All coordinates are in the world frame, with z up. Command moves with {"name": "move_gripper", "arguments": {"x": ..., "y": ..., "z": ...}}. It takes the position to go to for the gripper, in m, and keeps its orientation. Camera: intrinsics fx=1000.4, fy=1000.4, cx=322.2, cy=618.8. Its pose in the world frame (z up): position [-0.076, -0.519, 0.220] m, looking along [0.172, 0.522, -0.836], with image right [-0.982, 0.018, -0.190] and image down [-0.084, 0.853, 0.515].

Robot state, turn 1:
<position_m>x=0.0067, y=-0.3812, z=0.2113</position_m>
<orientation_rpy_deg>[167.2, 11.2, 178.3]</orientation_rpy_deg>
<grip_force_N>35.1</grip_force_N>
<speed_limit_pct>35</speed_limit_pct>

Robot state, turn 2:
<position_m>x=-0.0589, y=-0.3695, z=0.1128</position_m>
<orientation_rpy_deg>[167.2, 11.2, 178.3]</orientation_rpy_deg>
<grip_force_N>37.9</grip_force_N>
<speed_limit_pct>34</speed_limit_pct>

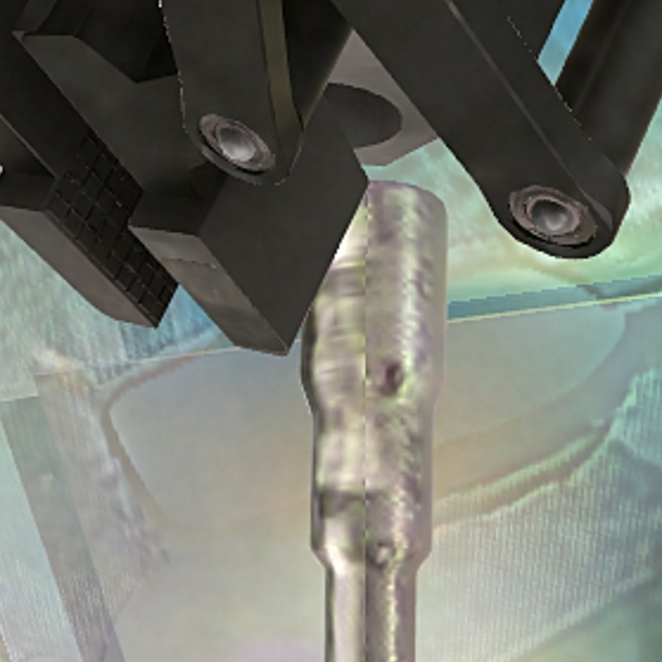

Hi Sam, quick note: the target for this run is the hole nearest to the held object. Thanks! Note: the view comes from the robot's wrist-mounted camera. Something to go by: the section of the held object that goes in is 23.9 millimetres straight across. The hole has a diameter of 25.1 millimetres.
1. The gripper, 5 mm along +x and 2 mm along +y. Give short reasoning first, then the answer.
Now at x=-0.0589, y=-0.3695, z=0.1128
Move by x=0.0050, y=0.0020, z=0.0000
x: -0.0589 + 0.0050 = -0.0539
y: -0.3695 + 0.0020 = -0.3675
z: 0.1128 + 0.0000 = 0.1128
=> {"name": "move_gripper", "arguments": {"x": -0.0539, "y": -0.3675, "z": 0.1128}}
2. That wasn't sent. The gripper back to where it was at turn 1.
{"name": "move_gripper", "arguments": {"x": 0.0067, "y": -0.3812, "z": 0.2113}}
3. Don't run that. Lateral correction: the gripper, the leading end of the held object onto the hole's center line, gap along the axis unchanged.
{"name": "move_gripper", "arguments": {"x": -0.0497, "y": -0.3692, "z": 0.1123}}
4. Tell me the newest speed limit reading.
34%
